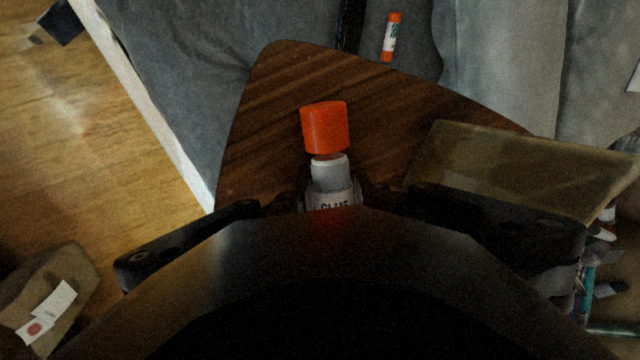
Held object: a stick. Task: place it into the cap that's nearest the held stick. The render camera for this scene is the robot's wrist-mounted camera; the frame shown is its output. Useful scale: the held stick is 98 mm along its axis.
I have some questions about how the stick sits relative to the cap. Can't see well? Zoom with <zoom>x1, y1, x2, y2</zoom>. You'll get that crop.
<zoom>280, 110, 390, 220</zoom>
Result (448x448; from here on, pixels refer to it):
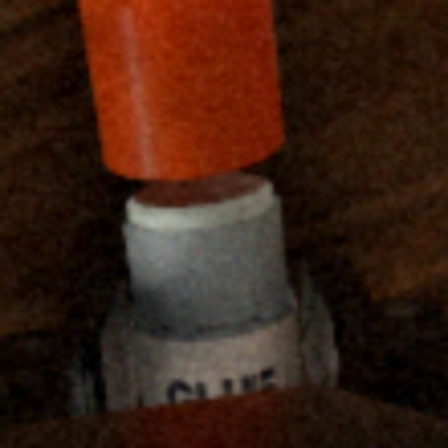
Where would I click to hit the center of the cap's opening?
[194, 149]
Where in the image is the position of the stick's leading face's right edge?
[271, 178]
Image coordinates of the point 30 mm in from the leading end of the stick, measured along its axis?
[219, 366]
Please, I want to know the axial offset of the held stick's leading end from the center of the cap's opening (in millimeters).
6.2 mm
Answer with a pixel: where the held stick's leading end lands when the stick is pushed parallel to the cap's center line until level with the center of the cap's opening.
[193, 149]
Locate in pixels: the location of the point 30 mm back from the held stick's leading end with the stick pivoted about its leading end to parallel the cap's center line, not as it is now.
[220, 358]
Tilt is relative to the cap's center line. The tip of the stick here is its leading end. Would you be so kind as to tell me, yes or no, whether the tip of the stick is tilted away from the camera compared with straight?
Yes
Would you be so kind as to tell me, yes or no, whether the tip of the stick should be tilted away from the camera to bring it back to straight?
No
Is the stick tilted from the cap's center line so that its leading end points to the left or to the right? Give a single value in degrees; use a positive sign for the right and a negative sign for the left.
1
